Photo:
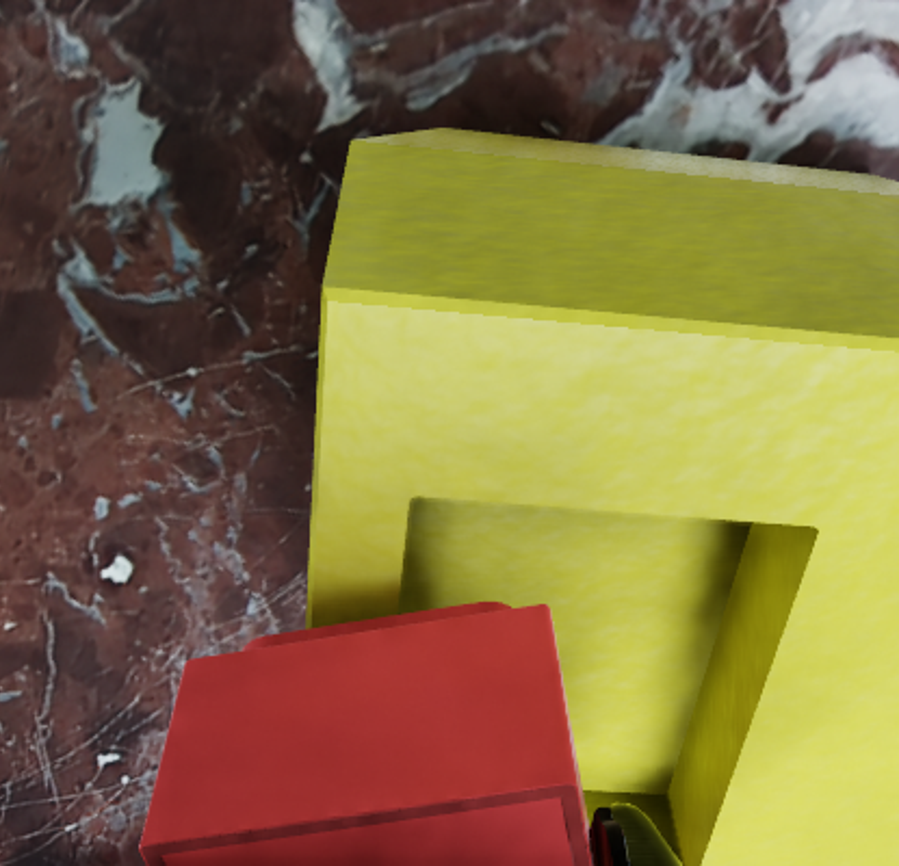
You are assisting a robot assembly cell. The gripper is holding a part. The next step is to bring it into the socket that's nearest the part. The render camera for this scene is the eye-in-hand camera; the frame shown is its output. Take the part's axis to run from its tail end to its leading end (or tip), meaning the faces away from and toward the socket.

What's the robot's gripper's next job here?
Turn the part 16° clockwise, as seen from its tail end. Move the part 1.54 cm right and 0.33 cm closer to the camera. Then guide it straight in.
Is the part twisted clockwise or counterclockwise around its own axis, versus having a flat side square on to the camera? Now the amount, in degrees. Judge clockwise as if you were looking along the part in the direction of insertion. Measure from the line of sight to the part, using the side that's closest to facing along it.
Counterclockwise, 11°
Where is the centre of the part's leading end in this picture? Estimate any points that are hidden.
(419, 771)
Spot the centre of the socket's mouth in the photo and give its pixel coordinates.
(569, 723)
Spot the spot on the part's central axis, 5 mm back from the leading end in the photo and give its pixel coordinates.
(419, 812)
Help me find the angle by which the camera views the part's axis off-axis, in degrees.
50°
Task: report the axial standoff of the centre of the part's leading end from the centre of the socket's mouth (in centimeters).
0.20 cm
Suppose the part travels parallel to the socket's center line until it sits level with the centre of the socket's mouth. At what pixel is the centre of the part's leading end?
(419, 755)
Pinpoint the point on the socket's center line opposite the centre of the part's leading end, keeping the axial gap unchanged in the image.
(571, 739)
